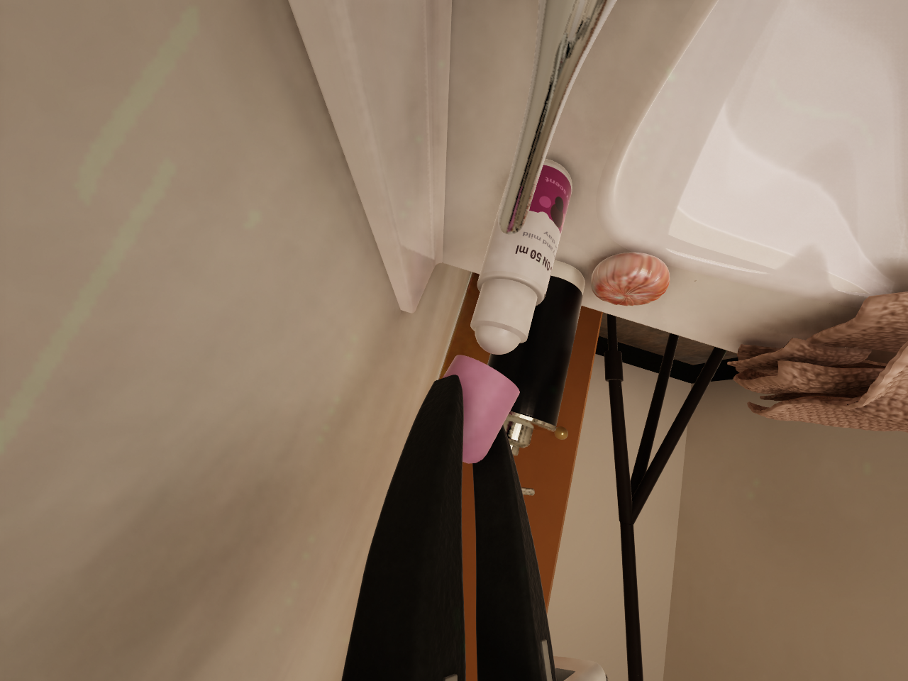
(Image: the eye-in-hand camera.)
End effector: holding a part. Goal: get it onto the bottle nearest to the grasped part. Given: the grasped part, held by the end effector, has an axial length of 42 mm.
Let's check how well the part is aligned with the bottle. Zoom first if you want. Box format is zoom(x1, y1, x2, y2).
zoom(420, 310, 530, 420)
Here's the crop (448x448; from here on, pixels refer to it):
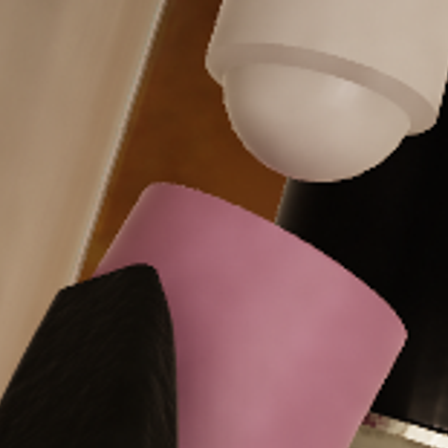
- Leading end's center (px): (272, 264)
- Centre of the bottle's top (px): (295, 174)
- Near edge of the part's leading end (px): (284, 228)
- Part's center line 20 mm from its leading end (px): (191, 405)
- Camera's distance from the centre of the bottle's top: 14.9 cm
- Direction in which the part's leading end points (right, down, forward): [0.51, -0.82, 0.26]
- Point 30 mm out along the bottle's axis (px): (230, 408)
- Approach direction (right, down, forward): [0.29, -0.93, 0.24]
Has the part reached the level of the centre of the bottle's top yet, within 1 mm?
No
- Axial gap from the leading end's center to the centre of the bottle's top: 11.7 mm
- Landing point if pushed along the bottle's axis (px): (296, 176)
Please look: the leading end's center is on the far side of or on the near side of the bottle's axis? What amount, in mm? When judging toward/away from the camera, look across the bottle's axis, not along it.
Far side, 0.5 mm
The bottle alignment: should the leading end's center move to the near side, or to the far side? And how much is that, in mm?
Near side, 0.5 mm
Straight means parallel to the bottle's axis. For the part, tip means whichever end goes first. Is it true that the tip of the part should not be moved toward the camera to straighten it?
No
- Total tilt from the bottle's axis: 14°
